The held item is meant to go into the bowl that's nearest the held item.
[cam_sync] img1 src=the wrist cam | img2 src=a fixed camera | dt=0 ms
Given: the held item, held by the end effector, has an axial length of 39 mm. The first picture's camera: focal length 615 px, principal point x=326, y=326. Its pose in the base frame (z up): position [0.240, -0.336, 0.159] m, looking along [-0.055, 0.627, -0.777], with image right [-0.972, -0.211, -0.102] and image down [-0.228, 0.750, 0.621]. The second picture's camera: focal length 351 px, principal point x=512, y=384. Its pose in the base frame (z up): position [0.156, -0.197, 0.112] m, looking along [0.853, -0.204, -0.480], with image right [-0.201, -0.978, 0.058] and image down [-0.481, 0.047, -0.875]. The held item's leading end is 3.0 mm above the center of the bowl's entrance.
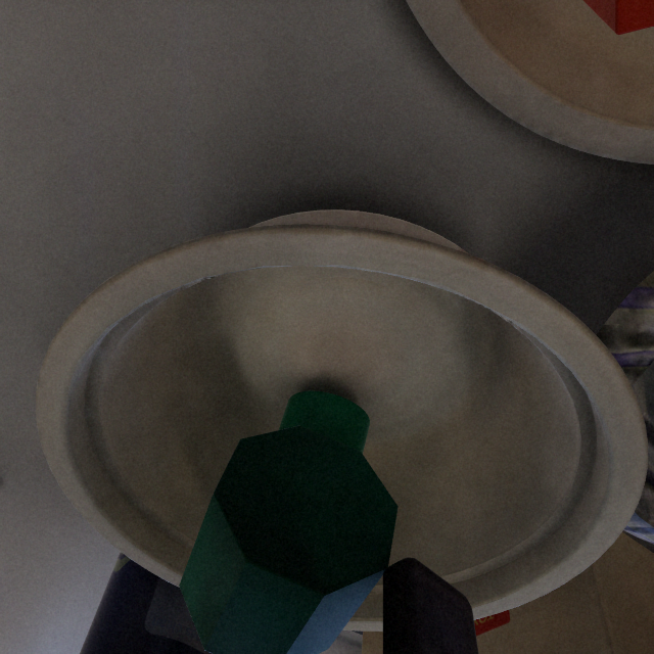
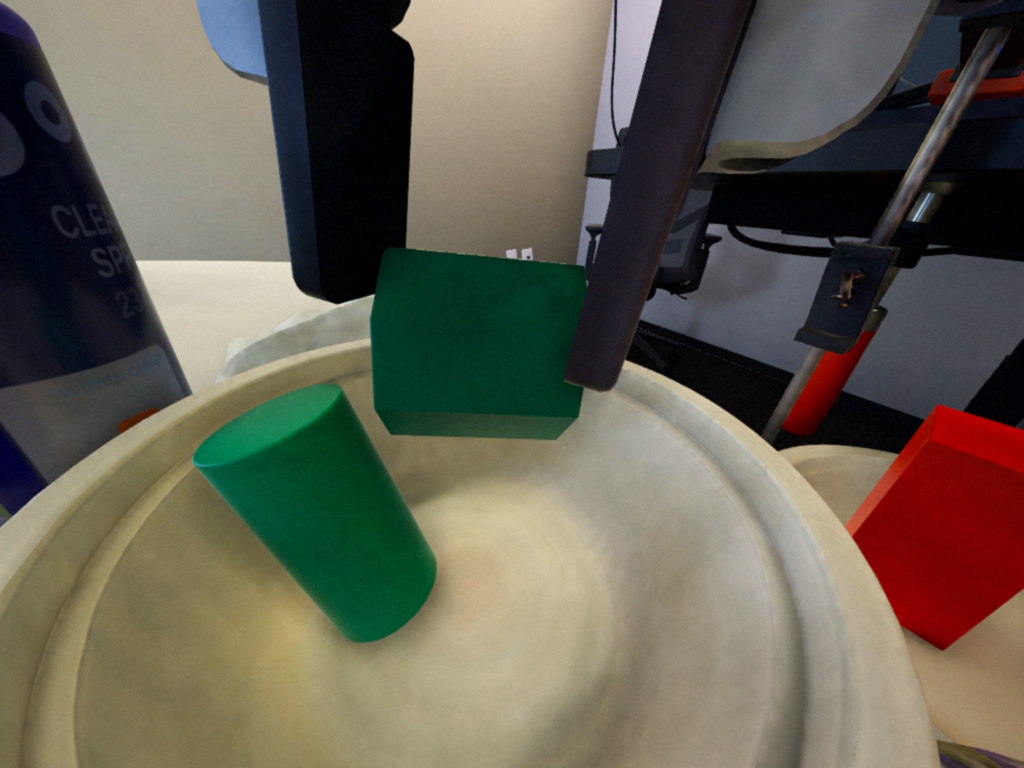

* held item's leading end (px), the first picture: x=306, y=485
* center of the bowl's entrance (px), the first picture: x=327, y=487
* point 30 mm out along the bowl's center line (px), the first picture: x=314, y=597
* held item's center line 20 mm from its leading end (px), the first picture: x=284, y=549
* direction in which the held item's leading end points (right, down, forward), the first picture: [0.22, -0.53, 0.82]
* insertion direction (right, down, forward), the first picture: [0.10, -0.62, 0.78]
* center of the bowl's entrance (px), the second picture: x=465, y=447
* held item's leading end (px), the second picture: x=476, y=421
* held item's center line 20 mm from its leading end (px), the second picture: x=481, y=342
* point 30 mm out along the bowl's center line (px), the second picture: x=464, y=325
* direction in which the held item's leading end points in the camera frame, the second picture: [-0.09, 0.93, 0.34]
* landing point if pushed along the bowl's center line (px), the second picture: x=475, y=431
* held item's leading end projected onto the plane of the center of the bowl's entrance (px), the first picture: x=307, y=475
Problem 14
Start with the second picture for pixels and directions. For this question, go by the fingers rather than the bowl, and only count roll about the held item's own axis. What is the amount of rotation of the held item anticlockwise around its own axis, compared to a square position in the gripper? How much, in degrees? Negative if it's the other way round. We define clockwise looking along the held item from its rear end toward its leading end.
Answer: 24.3
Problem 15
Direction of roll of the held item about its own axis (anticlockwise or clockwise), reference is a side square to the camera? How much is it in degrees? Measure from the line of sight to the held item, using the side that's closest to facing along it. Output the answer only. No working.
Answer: 2.0 degrees anticlockwise
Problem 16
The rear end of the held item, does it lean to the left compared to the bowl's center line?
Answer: no
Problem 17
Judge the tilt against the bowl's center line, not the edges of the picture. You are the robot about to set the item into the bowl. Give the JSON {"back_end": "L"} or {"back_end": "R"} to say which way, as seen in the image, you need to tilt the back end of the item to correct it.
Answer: {"back_end": "L"}
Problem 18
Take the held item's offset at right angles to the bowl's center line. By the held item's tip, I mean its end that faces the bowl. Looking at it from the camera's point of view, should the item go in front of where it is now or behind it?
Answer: front
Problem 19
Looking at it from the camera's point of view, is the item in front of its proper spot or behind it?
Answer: behind
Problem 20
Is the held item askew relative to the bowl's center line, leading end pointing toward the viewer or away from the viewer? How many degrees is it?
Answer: 8.3 degrees toward
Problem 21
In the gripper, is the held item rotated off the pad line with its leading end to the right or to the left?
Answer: right
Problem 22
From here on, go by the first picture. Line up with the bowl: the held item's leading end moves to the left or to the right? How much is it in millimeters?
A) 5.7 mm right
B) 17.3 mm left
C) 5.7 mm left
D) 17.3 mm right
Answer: A
